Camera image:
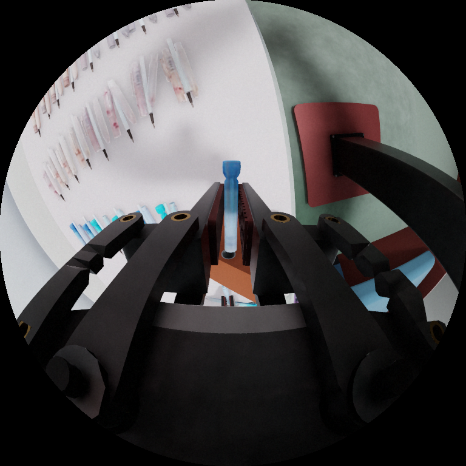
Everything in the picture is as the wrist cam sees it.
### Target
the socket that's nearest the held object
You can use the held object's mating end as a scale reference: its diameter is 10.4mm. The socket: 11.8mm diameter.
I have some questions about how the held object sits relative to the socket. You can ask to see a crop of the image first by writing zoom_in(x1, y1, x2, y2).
zoom_in(180, 190, 280, 290)
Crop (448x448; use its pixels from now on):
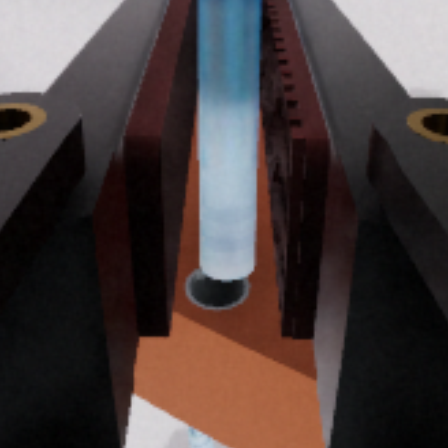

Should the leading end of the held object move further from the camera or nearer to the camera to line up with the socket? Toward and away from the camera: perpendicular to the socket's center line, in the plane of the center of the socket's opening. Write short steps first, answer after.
Leading end at (227, 265), socket at (217, 286)
Gap along the axis ≈ 9.5 mm
Pushed straight in, it lands at (226, 299)
Its miss has a component of 12.4 px nearer to the camera
Scale that way ≈ 3.42 px/mm
Offset = 12.4 / 3.42 = 3.6 mm
Answer: further

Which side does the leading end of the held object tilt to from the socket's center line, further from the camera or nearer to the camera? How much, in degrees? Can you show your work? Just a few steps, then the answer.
Leading end at (227, 265)
50 mm back along its center line: (229, 14)
If it were straight, that would be at (231, 33)
The difference has a component of 25.4 px further from the camera
At about 2.5 px/mm, that's 25.4 / 2.5 = 10.2 mm
Its tail end leans asin(10.2 / 50) = 12° that way, so its leading end points nearer to the camera
Answer: nearer, 12°
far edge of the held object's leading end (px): (227, 252)
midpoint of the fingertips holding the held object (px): (229, 33)
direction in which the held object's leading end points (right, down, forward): [-0.01, 0.90, 0.44]
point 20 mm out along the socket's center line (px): (217, 213)
